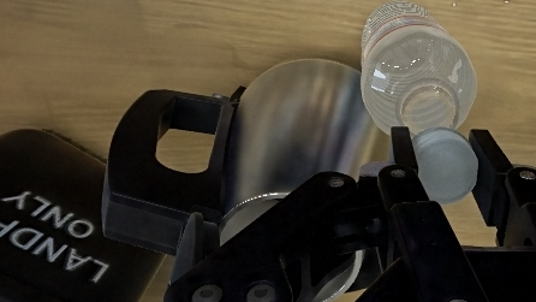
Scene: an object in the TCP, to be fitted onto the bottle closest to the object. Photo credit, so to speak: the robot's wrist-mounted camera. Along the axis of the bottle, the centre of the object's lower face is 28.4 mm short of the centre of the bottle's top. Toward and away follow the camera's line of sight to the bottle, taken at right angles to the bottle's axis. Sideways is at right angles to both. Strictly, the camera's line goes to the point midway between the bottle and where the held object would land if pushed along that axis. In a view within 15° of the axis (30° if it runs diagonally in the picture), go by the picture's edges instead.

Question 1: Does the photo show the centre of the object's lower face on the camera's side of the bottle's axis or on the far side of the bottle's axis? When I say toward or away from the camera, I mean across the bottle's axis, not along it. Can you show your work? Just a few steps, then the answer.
Leading end at (438, 162), bottle at (431, 118)
Gap along the axis ≈ 28.4 mm
Pushed straight on, it lands at (428, 133)
Its miss has a component of 13.3 px away from the camera
Scale that way ≈ 2.02 px/mm
Offset = 13.3 / 2.02 = 6.6 mm
Answer: far side

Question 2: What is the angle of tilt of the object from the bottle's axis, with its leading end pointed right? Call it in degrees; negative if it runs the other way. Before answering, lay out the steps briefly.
Leading end at (438, 162)
10 mm back along its center line: (443, 170)
If it were straight, that would be at (442, 174)
The difference has a component of 1.8 px right
At about 2.7 px/mm, that's 1.8 / 2.7 = 0.7 mm
Its tail end leans asin(0.7 / 10) = 4° that way, so its leading end points left
Answer: -4

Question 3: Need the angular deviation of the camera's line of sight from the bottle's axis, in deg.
23

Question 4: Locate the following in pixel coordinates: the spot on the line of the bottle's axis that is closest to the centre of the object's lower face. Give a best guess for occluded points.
(441, 145)
